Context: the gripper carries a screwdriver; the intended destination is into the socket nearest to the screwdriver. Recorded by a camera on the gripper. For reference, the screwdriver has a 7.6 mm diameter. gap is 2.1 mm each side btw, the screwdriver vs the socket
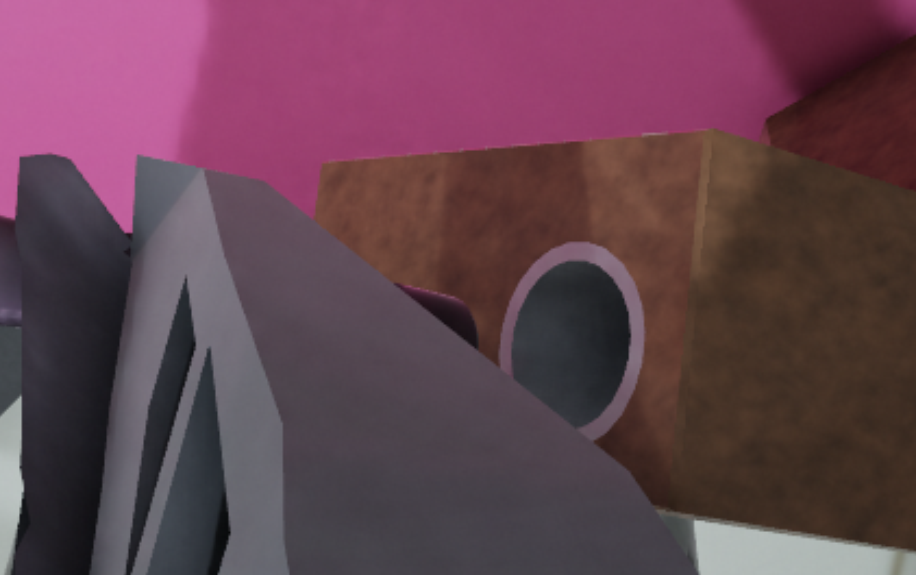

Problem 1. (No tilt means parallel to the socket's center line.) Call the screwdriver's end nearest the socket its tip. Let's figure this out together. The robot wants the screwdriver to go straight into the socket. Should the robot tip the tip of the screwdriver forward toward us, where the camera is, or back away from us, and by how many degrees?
Back away from us, 6 degrees.

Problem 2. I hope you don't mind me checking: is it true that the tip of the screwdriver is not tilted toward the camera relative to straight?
No

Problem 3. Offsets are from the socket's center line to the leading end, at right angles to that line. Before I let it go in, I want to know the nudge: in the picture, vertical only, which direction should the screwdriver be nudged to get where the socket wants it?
Up

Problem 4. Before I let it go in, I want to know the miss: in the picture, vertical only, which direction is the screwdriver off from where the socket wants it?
Down

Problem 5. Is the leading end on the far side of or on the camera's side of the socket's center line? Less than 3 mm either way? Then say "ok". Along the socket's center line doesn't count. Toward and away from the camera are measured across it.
ok

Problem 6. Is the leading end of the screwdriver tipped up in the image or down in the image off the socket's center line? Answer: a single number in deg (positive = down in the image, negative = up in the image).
-1

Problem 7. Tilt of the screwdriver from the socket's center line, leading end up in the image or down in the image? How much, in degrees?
up, 1 deg

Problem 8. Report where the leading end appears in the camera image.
x=452, y=351

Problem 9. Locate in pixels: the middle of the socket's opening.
x=568, y=344

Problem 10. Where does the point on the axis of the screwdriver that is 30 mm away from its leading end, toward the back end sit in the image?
x=34, y=275

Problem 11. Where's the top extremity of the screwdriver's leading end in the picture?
x=461, y=297

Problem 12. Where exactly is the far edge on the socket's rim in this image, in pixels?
x=512, y=332

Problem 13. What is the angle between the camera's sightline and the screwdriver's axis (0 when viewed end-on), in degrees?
56 deg

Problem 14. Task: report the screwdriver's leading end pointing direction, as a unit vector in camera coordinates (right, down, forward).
[0.89, 0.22, 0.41]

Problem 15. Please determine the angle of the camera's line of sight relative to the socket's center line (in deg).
47 deg

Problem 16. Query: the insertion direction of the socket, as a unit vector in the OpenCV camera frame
[0.83, 0.24, 0.50]

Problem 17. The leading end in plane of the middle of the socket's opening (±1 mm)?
no

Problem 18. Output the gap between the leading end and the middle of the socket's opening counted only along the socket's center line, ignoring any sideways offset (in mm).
10 mm

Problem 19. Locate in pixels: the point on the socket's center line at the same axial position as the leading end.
x=456, y=319

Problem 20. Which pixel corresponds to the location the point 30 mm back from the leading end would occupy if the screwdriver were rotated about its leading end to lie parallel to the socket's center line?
x=57, y=269
